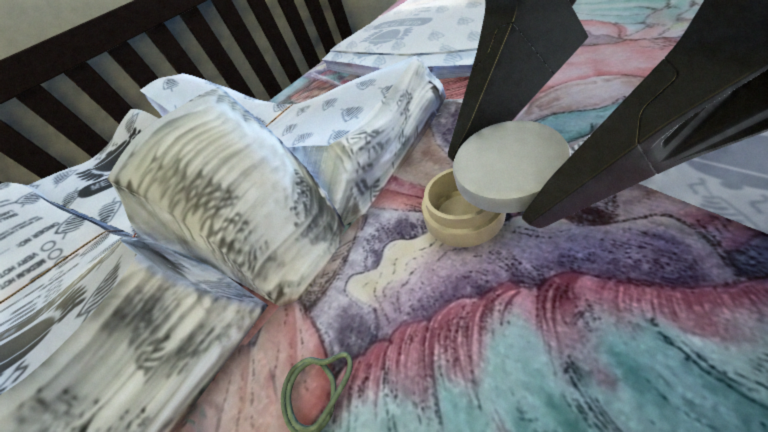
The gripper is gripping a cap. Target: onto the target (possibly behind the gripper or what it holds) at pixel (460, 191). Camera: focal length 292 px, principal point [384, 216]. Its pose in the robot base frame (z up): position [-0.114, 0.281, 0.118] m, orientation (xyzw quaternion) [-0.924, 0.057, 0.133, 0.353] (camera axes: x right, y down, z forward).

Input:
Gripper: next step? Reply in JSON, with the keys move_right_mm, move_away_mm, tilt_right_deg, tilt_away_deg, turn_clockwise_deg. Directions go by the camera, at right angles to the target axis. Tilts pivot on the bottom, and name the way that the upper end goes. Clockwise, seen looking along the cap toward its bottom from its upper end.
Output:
{"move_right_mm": -19.4, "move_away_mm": 7.8, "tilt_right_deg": 4, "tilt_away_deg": 6, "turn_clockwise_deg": 0}
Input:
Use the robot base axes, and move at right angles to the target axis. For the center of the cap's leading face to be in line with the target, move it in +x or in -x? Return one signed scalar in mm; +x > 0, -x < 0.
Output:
-18
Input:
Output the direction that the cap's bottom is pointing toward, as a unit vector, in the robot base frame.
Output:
[0.09, 0.08, -0.99]
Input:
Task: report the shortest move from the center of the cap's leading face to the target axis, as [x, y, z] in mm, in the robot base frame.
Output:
[-17.7, 11.2, 0.0]
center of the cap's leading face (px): [508, 171]
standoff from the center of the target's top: 16 mm
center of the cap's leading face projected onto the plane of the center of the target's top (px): [507, 200]
